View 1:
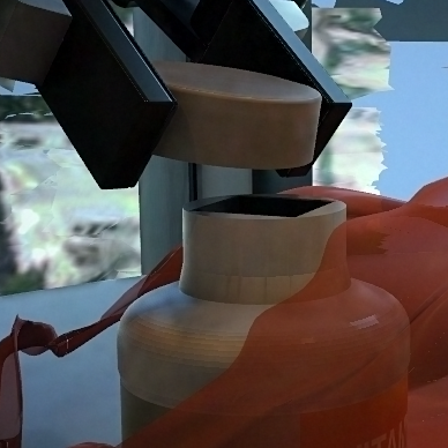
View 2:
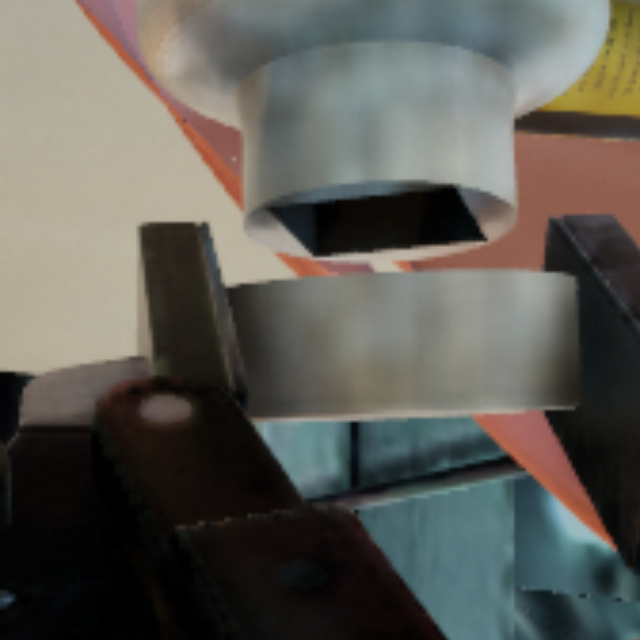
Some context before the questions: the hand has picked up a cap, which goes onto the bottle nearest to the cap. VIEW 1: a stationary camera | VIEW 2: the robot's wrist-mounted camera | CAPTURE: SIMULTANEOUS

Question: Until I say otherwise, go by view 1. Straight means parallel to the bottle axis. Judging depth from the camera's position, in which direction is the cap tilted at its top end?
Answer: Toward the camera's position

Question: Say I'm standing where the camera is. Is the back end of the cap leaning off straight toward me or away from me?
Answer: Toward

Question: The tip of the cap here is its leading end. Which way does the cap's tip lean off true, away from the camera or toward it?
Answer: Away

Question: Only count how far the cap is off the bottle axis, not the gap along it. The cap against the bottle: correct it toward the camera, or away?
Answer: toward the camera

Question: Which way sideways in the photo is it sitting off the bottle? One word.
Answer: left

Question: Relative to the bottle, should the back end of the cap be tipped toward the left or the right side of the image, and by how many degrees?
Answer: Toward the left side, 8 degrees

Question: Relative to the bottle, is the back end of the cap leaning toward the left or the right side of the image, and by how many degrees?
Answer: Toward the right side, 8 degrees
